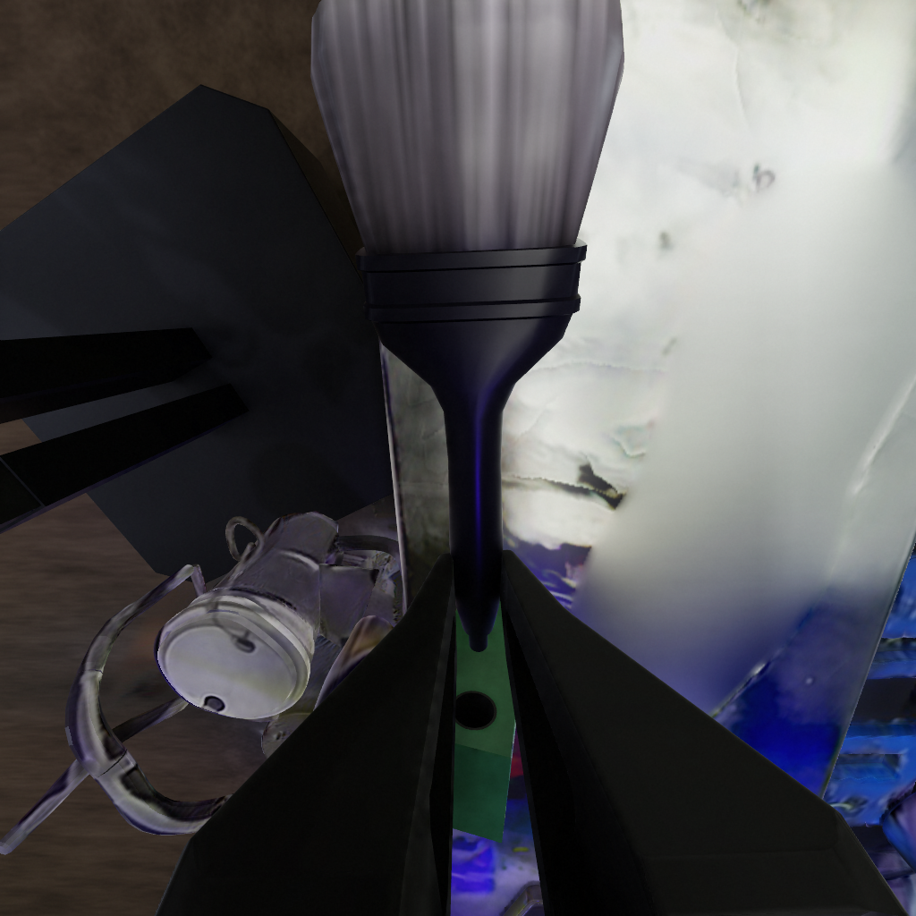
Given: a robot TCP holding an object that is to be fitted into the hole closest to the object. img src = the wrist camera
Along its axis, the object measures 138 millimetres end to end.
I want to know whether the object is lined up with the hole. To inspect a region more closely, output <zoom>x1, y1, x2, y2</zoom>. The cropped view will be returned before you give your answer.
<zoom>330, 510, 640, 820</zoom>
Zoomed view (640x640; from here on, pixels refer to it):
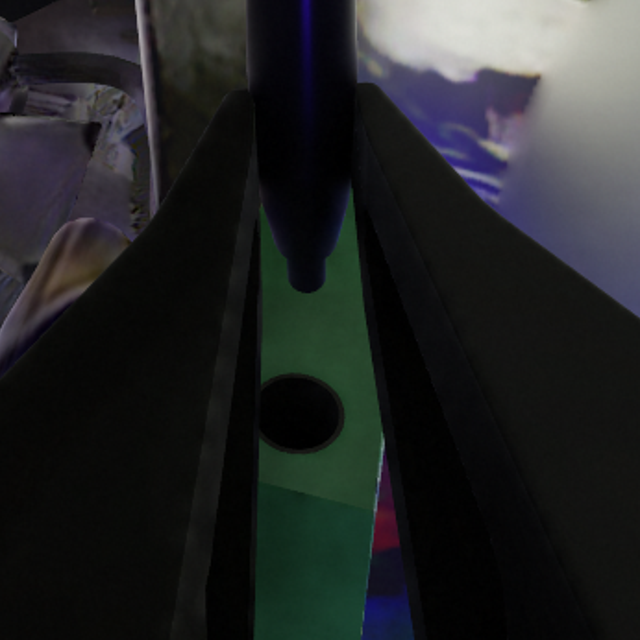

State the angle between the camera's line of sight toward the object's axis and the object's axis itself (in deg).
31

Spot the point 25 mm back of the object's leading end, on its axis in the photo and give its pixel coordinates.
(304, 165)

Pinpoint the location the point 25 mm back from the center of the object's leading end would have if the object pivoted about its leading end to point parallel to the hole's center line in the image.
(315, 128)

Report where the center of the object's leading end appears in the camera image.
(306, 274)

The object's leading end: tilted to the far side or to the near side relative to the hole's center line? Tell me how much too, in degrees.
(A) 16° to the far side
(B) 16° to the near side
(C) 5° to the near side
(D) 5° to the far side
A

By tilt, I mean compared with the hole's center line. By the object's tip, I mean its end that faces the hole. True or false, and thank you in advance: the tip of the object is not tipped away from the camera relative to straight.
False

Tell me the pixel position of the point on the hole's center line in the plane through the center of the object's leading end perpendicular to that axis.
(305, 273)

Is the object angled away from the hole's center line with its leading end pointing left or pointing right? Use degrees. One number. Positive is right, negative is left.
3

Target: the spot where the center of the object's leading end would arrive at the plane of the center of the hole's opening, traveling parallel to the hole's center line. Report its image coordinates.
(297, 413)
